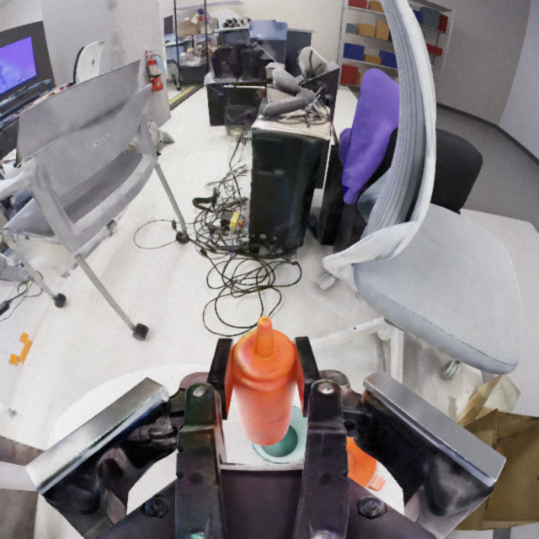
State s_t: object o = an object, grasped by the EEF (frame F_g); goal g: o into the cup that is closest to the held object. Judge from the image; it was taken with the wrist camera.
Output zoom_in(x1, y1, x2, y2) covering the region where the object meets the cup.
zoom_in(150, 320, 350, 520)
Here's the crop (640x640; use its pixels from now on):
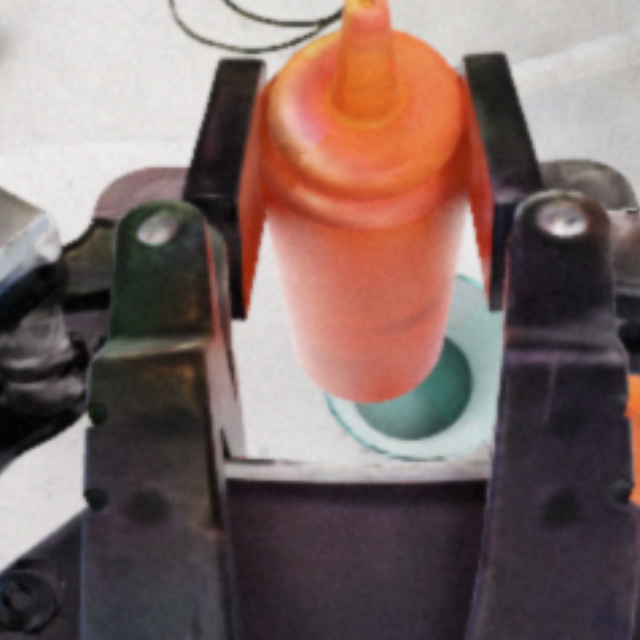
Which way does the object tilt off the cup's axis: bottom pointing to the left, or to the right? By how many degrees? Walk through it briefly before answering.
Bottom at [367, 334]
50 mm back along its center line: [372, 251]
If it were straight, that would be at [368, 295]
The difference has a component of 3.6 px to the right
At about 5.72 px/mm, that's 3.6 / 5.72 = 0.6 mm
Its rear end leans asin(0.6 / 50) = 1° that way, so its bottom points to the left
Answer: left, 1°
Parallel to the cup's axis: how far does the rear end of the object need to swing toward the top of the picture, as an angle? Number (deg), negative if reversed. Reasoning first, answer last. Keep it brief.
Bottom at [367, 334]
50 mm back along its center line: [372, 251]
If it were straight, that would be at [368, 295]
The difference has a component of 45.1 px toward the top of the picture
At about 5.39 px/mm, that's 45.1 / 5.39 = 8.4 mm
Its rear end leans asin(8.4 / 50) = 10° that way, so its bottom points toward the bottom of the picture
Answer: -10
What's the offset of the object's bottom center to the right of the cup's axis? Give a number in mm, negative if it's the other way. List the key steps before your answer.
Bottom at [367, 334], cup at [425, 364]
Gap along the axis ≈ 4.7 mm
Pushed straight in, it lands at [367, 336]
Its miss has a component of 57.8 px to the left
Scale that way ≈ 4.37 px/mm
Offset = 57.8 / 4.37 = 13.2 mm
Answer: -13.2
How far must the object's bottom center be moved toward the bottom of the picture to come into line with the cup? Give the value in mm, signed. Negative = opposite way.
6.7
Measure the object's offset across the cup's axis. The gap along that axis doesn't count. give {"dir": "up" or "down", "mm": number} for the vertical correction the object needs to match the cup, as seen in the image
{"dir": "down", "mm": 6.7}
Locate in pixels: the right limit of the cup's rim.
[525, 360]
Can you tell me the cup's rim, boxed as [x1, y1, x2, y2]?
[323, 272, 525, 457]
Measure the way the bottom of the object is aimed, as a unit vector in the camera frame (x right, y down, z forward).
[-0.03, 0.77, 0.64]
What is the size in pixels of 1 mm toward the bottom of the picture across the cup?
4.1
